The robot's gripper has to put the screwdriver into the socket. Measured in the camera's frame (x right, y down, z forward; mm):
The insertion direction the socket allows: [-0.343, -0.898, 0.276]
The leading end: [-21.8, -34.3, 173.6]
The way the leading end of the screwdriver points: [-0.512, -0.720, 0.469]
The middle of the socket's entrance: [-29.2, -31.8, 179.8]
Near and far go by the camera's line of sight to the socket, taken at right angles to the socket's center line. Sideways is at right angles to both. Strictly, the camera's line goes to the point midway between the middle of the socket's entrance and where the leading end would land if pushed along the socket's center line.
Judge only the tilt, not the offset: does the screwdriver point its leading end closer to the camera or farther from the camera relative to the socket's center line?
Farther

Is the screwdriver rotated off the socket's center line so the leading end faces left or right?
Left

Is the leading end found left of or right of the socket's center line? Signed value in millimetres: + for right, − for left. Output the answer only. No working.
7.3

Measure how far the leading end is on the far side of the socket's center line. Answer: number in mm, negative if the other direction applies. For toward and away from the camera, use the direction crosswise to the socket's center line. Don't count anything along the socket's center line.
-6.5
